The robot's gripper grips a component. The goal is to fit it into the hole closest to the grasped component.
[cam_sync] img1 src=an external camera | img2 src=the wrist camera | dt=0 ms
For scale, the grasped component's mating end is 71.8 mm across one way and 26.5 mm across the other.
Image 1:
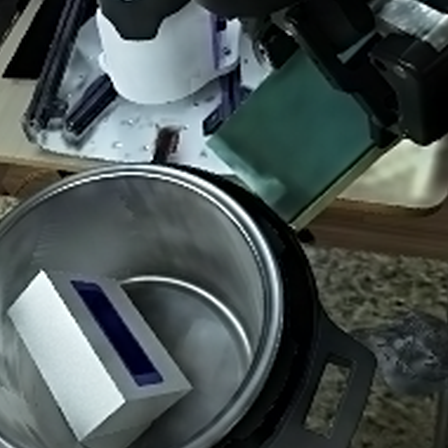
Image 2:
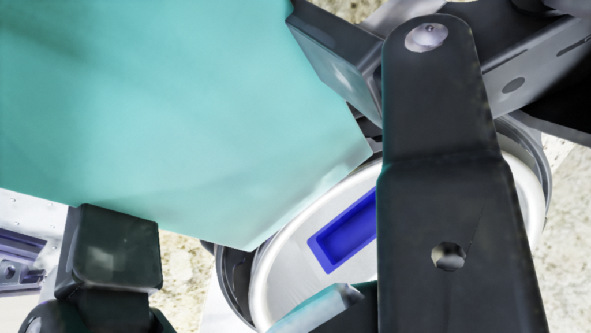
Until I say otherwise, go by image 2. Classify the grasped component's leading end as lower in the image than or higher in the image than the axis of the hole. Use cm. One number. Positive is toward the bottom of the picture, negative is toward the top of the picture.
0.3

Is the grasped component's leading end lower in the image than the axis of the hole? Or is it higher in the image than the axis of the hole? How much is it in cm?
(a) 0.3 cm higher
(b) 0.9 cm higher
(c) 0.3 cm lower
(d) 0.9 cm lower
c

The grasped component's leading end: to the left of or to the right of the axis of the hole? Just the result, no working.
Left

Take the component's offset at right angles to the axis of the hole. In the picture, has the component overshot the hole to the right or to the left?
It has overshot to the left.

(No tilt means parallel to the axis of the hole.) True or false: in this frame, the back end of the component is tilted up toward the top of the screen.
True

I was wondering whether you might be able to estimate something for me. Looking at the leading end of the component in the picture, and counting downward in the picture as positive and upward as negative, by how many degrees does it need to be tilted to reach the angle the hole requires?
-3°

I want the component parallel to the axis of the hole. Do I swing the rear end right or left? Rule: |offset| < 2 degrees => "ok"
Right

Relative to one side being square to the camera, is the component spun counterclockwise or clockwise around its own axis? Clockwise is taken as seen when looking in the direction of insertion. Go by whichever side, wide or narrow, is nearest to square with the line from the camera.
Clockwise
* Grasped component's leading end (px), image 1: (250, 187)
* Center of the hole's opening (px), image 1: (116, 330)
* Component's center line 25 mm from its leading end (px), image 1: (283, 153)
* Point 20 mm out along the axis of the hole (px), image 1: (135, 311)
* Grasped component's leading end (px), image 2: (297, 184)
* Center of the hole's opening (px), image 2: (357, 225)
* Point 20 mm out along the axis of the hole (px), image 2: (352, 220)
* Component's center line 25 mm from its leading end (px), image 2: (270, 164)
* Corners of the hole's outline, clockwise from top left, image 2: (314, 238), (381, 185), (404, 210), (333, 266)
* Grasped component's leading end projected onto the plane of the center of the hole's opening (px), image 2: (353, 229)
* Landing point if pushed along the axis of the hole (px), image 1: (112, 324)

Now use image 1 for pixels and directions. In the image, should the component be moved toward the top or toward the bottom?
Bottom

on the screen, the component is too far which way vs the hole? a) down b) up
b
